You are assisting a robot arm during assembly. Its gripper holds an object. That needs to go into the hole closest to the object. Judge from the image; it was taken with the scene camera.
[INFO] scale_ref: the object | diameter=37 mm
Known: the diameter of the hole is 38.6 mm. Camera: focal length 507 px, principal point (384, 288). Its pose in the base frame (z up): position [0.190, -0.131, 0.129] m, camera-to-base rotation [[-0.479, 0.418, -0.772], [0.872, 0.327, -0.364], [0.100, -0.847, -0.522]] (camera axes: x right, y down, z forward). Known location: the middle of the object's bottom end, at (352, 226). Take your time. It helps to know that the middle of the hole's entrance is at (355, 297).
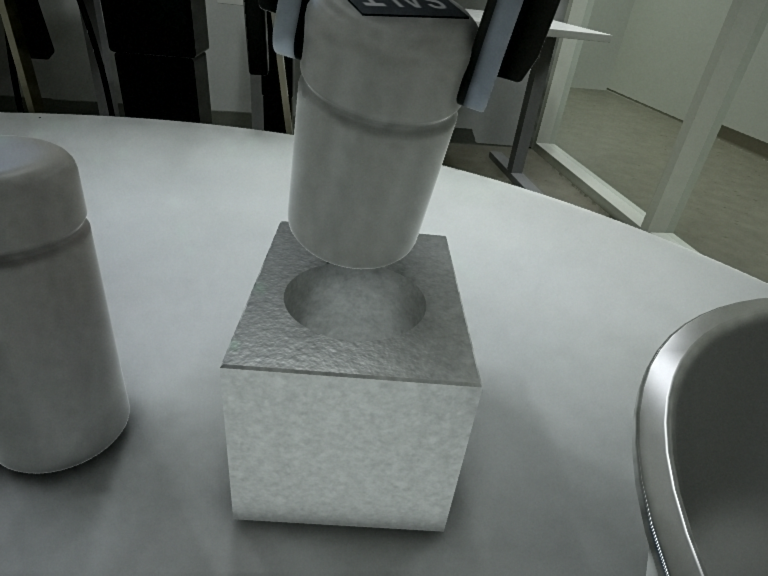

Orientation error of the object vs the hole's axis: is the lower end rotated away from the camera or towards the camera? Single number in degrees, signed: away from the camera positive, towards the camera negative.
15

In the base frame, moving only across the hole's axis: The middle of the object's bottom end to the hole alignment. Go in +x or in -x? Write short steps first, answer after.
Move right ≈ 2.4 mm, along [-0.49, 0.87, 0.00]
Move away from the camera ≈ -16.2 mm, along [-0.87, -0.49, 0.00]
x: 2.4 × -0.49 + -16.2 × -0.87 = 12.9 mm
Final answer: +x

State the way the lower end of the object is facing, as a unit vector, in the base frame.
[-0.18, -0.22, -0.96]

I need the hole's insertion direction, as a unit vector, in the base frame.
[0.00, 0.00, -1.00]

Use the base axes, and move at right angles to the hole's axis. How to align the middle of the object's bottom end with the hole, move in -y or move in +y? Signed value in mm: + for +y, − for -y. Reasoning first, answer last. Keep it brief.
Move right ≈ 2.4 mm, along [-0.49, 0.87, 0.00]
Move away from the camera ≈ -16.2 mm, along [-0.87, -0.49, 0.00]
y: 2.4 × 0.87 + -16.2 × -0.49 = 10.0 mm
Final answer: 10.0

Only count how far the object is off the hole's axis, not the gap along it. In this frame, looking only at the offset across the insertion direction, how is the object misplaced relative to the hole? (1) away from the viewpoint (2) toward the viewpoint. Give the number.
1

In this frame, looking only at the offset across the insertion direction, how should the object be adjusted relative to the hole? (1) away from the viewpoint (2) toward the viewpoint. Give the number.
2

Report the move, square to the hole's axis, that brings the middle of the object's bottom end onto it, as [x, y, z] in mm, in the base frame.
[12.9, 10.1, 0.0]
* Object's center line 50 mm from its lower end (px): (388, 51)
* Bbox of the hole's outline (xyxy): [283, 262, 425, 341]
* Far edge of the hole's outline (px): (358, 263)
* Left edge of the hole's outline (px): (284, 291)
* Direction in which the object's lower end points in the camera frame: [-0.20, 0.67, 0.72]
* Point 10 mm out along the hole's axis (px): (358, 265)
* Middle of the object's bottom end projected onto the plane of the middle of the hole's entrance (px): (349, 267)
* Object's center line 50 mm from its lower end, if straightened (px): (367, 32)
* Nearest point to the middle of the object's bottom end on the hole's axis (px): (359, 254)
